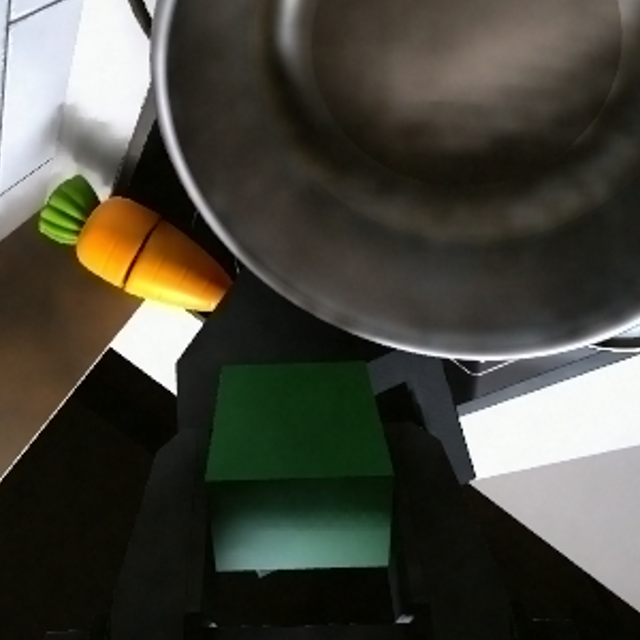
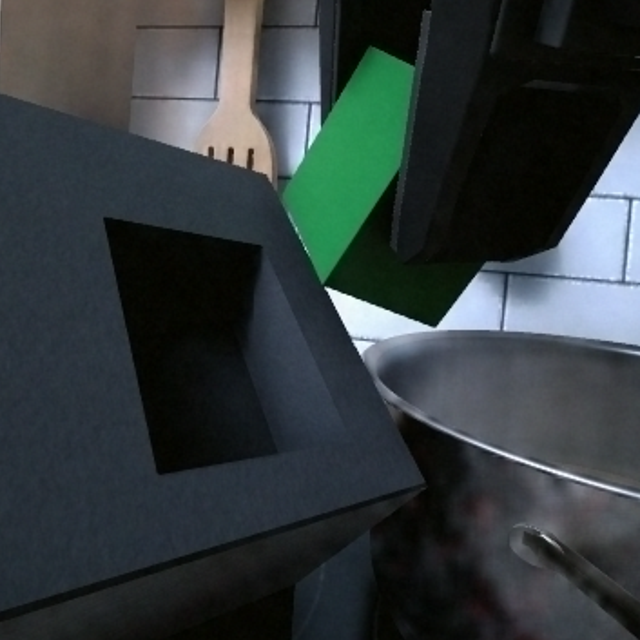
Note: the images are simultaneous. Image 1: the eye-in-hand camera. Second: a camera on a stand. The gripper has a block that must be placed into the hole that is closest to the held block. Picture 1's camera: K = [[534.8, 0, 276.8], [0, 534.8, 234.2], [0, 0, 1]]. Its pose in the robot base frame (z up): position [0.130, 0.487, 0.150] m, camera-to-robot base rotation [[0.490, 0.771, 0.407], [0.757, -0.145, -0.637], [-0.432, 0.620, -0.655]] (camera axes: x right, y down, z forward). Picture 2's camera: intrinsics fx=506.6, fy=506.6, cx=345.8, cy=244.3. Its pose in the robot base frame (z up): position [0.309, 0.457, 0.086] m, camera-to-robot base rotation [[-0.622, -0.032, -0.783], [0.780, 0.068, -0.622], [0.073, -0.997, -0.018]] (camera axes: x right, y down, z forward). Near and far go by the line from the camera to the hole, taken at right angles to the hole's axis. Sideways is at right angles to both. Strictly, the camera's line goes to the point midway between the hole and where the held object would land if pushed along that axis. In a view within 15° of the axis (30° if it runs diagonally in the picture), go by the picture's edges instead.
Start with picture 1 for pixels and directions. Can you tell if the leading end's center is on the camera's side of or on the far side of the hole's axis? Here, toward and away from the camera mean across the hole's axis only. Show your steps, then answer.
Picture 1: leading end at (294, 403), hole at (365, 441)
Picture 2: leading end at (351, 256), hole at (225, 327)
Let g be the gap along the axis, d the offset away from picture 1's camera, and s the offset to the right in picture 1
s ≈ -14.3 mm
In picture 1 it looks -16.4 mm out along the axis: 0.73 g + 0.68 d + 0.04 s = -16.4
In picture 2 it looks 26.6 mm out along the axis: 0.75 g - 0.47 d - 0.46 s = 26.6
Solving: g = 7.2 mm, d = -31.0 mm
=> Camera's side
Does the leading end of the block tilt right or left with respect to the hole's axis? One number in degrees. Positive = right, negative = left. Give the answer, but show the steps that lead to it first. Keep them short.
Leading end at (294, 403)
30 mm back along its center line: (299, 496)
If it were straight, that would be at (325, 492)
The difference has a component of 26.2 px left
At about 4.61 px/mm, that's 26.2 / 4.61 = 5.7 mm
Its back end leans asin(5.7 / 30) = 11° that way, so its leading end points right
=> 11
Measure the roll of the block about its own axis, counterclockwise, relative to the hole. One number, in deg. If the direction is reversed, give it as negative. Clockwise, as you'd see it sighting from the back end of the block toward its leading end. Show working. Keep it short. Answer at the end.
Across its leading end, its midline runs from (225, 405) to (364, 401)
Matched to the hole, that would run from (230, 422) to (361, 383)
So it's rolled about 18° clockwise
=> -18
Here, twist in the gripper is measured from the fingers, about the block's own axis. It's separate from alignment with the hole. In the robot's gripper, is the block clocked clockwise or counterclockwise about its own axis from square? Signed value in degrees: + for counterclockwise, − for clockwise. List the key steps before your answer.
Across its leading end, its midline runs from (225, 405) to (364, 401)
Square in the fingers, that would run from (225, 405) to (364, 401)
So it's rolled about 0°
=> 0
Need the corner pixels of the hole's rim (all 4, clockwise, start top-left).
(285, 435), (415, 376), (438, 448), (318, 502)
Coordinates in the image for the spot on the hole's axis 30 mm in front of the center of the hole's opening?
(406, 525)
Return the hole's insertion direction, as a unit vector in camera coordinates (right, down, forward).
[-0.20, -0.36, 0.91]
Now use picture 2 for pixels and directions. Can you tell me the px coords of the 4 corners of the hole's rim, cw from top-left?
(102, 216), (262, 245), (351, 441), (157, 475)
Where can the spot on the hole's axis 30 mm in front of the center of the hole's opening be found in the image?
(335, 184)
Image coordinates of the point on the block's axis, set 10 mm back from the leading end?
(377, 216)
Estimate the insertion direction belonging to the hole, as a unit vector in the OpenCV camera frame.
[-0.58, 0.69, 0.43]
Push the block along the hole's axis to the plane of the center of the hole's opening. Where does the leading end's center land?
(332, 279)
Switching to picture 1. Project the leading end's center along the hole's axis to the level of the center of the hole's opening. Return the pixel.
(289, 386)
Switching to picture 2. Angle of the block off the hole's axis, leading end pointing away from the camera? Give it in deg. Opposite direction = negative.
-9
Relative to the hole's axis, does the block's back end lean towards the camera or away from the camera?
Away
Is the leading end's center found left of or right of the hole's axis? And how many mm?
9.3 mm right
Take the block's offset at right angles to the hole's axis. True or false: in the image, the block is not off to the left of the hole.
True
